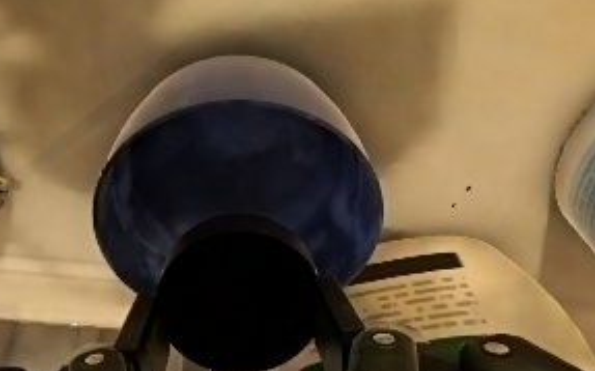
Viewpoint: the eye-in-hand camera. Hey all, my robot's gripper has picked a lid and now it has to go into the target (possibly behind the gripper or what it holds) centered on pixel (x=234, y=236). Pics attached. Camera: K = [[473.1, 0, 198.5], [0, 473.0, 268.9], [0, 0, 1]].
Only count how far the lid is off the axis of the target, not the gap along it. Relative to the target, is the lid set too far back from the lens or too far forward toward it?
Too far forward toward the lens, 5 mm.
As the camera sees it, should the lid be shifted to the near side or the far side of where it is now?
the far side
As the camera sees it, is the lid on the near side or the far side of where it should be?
the near side
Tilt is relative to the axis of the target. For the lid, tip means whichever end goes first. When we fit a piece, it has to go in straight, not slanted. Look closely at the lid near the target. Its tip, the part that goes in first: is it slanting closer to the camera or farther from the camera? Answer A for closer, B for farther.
B
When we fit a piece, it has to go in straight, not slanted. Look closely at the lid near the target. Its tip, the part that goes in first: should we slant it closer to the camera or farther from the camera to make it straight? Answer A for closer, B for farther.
A
